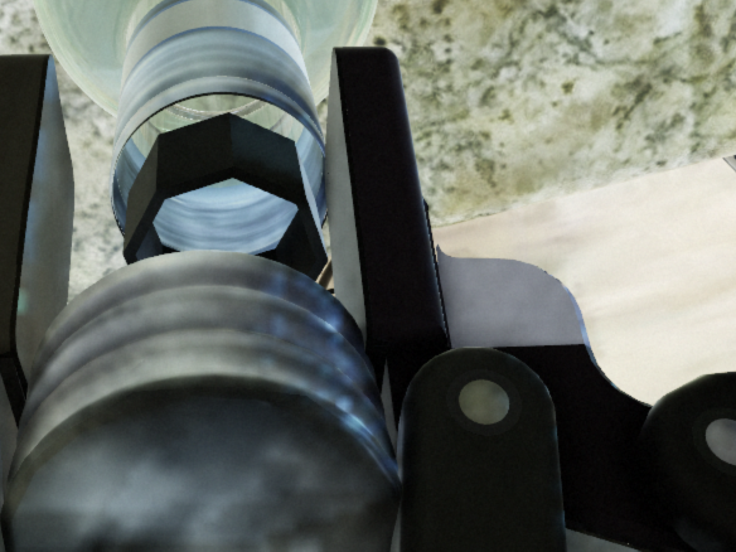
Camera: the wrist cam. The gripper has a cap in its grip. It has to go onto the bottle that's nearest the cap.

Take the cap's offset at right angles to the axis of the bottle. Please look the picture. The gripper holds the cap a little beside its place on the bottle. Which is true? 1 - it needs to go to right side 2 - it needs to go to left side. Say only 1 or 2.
1
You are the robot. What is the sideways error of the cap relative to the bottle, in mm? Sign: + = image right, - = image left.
-3 mm
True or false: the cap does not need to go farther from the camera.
False
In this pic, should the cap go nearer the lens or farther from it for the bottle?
Farther
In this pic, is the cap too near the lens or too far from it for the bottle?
Too near
